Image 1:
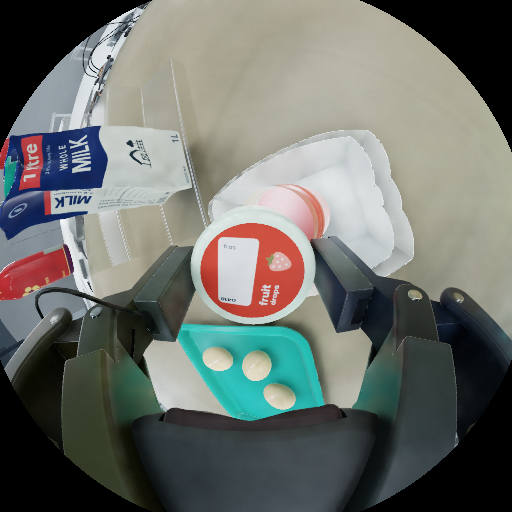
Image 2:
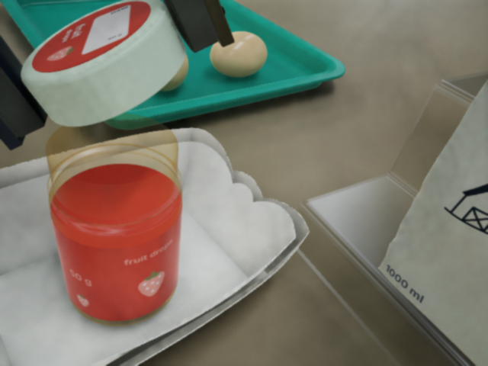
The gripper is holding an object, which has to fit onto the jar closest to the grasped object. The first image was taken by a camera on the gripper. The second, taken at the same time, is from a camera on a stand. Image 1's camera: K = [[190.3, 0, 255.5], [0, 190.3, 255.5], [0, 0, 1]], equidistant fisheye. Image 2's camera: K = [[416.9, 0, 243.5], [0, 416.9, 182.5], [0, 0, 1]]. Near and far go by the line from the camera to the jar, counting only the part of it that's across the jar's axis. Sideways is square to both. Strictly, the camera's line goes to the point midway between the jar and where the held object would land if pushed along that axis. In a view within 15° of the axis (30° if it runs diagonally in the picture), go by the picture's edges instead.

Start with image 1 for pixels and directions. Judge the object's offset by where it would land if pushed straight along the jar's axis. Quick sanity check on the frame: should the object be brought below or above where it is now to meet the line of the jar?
Above
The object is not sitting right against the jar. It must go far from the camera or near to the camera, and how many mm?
Near to the camera, by 9.9 mm.
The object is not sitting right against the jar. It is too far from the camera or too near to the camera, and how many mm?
Too far from the camera, by 9.9 mm.
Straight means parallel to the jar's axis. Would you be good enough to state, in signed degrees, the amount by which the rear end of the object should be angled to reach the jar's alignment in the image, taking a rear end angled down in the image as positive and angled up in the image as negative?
-15°
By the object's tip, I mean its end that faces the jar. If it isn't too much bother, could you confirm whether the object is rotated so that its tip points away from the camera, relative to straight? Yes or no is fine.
Yes
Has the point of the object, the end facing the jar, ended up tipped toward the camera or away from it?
Away from it
